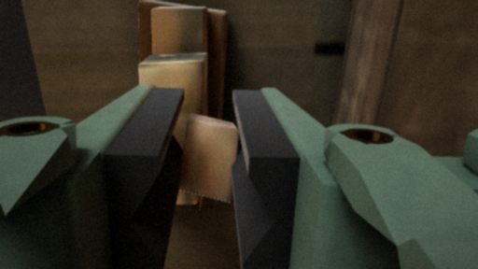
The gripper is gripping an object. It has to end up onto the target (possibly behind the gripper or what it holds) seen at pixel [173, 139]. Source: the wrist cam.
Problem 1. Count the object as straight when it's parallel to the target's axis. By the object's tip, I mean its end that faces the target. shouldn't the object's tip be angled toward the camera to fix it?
yes
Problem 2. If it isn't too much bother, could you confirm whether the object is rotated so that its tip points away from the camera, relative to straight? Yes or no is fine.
Yes
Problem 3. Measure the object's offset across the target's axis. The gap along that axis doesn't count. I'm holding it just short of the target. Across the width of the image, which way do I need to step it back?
To the left.
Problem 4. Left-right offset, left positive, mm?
-11 mm
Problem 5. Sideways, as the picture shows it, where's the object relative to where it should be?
Too far right
